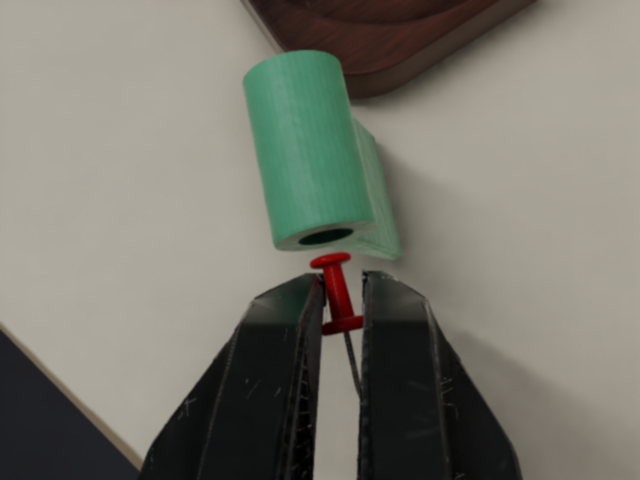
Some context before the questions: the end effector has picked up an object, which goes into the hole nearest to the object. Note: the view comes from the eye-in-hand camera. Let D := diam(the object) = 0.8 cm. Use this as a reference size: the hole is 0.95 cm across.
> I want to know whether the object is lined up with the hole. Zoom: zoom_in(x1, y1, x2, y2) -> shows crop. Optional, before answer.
zoom_in(210, 170, 450, 410)
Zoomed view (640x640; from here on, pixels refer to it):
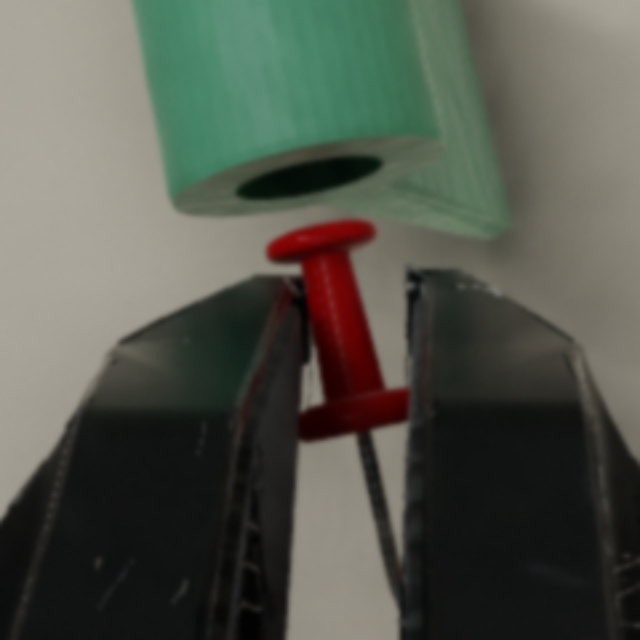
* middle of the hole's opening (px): (309, 178)
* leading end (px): (317, 224)
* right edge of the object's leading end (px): (373, 212)
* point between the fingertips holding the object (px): (358, 309)
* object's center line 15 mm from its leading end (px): (371, 468)
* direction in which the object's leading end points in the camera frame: [-0.21, -0.97, 0.15]
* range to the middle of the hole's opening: 10.3 cm
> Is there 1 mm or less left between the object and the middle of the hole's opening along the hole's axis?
no
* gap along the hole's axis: 3 mm
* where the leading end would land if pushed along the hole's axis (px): (306, 171)
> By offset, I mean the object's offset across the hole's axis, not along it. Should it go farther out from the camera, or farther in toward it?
Farther out from the camera, 2 mm.
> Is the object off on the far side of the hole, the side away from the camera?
No
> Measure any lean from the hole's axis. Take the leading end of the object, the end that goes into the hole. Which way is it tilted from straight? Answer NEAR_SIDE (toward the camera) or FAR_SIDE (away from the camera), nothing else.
NEAR_SIDE
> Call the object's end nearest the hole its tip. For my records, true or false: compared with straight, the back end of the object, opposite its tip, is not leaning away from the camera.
False
